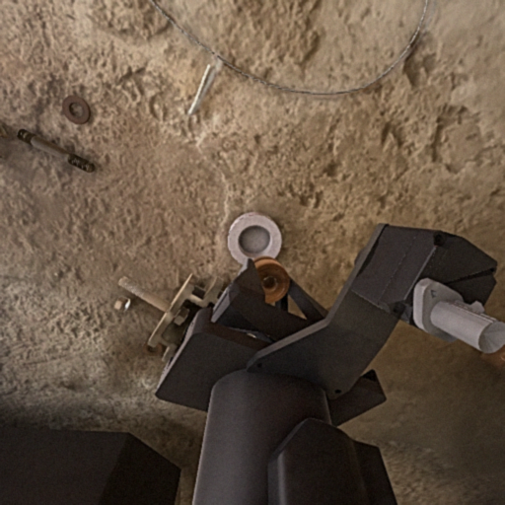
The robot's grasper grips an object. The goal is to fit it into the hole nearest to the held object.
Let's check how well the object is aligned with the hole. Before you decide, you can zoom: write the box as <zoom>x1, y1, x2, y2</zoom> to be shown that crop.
<zoom>190, 200, 320, 330</zoom>
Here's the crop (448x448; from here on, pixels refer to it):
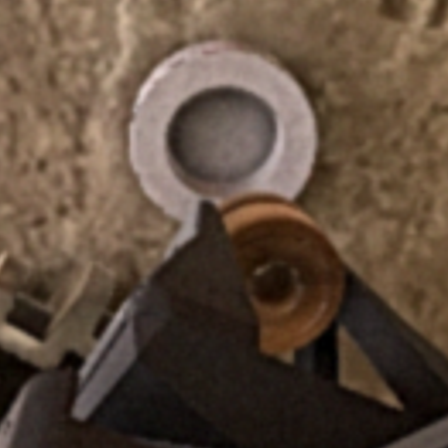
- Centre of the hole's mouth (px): (224,144)
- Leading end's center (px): (252,252)
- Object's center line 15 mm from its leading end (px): (264,272)
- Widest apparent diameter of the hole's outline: 119 px
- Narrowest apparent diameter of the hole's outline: 113 px
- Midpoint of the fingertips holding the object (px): (260,247)
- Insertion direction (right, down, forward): [-0.04, -0.30, 0.95]
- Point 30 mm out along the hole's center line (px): (230,174)
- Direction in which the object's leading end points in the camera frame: [-0.14, -0.23, 0.96]
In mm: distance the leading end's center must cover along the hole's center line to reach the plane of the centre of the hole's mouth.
Hard to tell at this size: about 23 to 48 mm. A closer look would help.
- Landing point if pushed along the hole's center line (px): (241,205)
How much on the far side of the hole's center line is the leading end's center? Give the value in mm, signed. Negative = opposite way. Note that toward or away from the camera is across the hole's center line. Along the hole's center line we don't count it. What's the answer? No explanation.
19.9
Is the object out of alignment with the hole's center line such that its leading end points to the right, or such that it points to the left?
Left
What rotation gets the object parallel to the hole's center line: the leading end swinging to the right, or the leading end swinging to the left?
Right
